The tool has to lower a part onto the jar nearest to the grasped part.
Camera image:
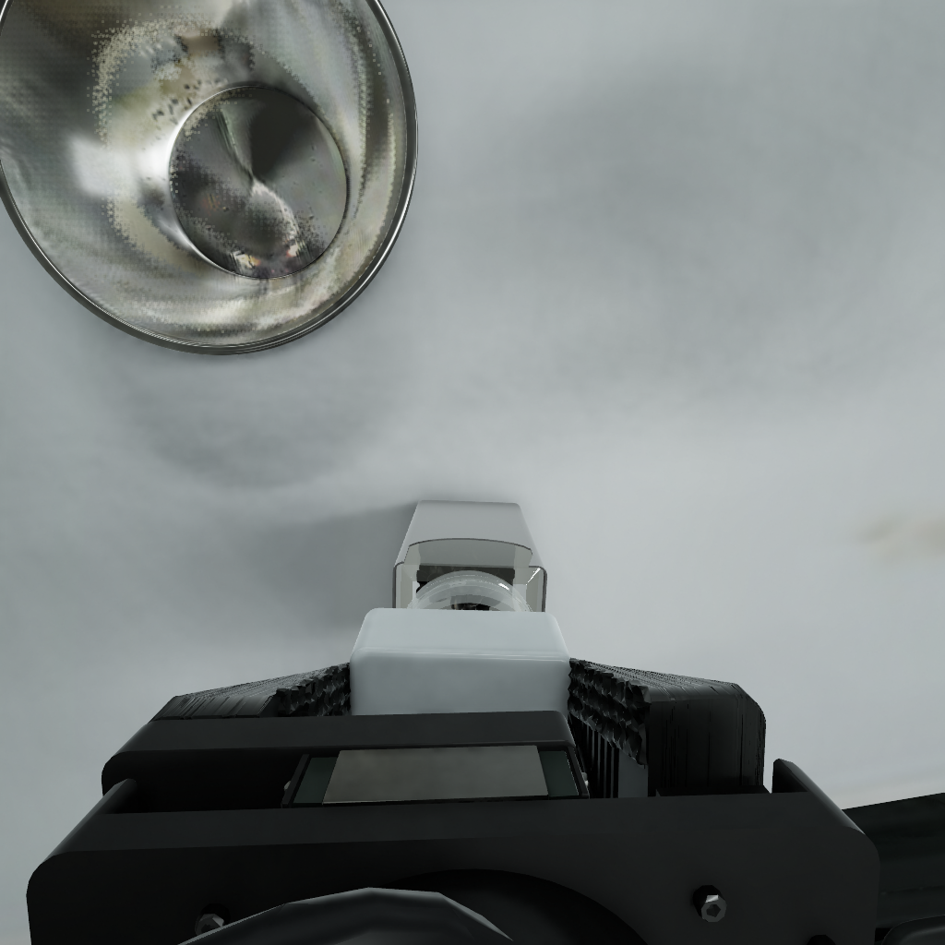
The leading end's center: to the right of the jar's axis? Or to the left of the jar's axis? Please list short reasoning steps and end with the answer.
Leading end at [458, 695], jar at [468, 664]
Gap along the axis ≈ 17.3 mm
Pushed straight on, it lands at [459, 666]
Its miss has a component of 8.4 px to the left
Scale that way ≈ 2.86 px/mm
Offset = 8.4 / 2.86 = 2.9 mm
=> Left

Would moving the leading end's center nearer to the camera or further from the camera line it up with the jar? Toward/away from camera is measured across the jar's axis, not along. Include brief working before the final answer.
Leading end at [458, 695], jar at [468, 664]
Gap along the axis ≈ 17.3 mm
Pushed straight on, it lands at [459, 666]
Its miss has a component of 2.0 px further from the camera
Scale that way ≈ 2.62 px/mm
Offset = 2.0 / 2.62 = 0.8 mm
=> Nearer

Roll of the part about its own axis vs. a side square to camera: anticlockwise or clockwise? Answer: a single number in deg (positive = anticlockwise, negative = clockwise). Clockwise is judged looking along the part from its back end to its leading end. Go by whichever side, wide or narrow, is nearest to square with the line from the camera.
-1
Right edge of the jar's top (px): [542, 665]
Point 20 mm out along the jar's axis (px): [468, 698]
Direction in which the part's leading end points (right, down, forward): [-0.02, -0.21, 0.98]
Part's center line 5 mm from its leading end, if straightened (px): [458, 705]
